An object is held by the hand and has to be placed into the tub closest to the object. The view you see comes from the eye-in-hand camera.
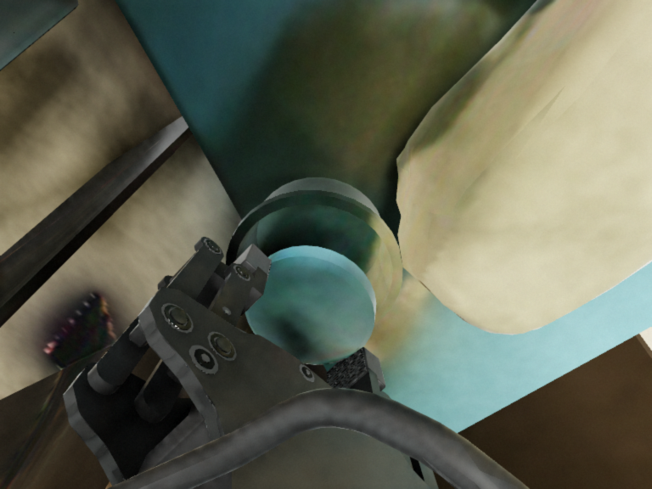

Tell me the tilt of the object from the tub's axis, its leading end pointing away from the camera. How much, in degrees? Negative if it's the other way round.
+1
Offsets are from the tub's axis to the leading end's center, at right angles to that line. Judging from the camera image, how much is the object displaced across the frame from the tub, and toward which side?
1.0 mm toward the right
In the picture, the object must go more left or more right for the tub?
More left
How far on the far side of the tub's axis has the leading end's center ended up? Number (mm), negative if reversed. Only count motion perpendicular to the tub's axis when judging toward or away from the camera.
-9.9
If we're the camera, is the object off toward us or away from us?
toward us
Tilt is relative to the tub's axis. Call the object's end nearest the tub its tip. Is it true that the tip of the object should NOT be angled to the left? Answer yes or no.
no
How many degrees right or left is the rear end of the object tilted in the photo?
6° left.
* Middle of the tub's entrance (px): (313, 274)
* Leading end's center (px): (313, 298)
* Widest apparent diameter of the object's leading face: 124 px
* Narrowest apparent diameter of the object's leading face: 100 px
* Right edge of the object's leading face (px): (374, 310)
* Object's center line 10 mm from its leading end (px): (307, 315)
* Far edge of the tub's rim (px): (305, 334)
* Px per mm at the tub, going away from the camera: 2.0
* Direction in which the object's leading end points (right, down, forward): [0.16, -0.48, 0.86]
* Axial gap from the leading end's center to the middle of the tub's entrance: 28.5 mm
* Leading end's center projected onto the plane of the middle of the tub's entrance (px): (318, 254)
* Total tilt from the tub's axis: 6 deg
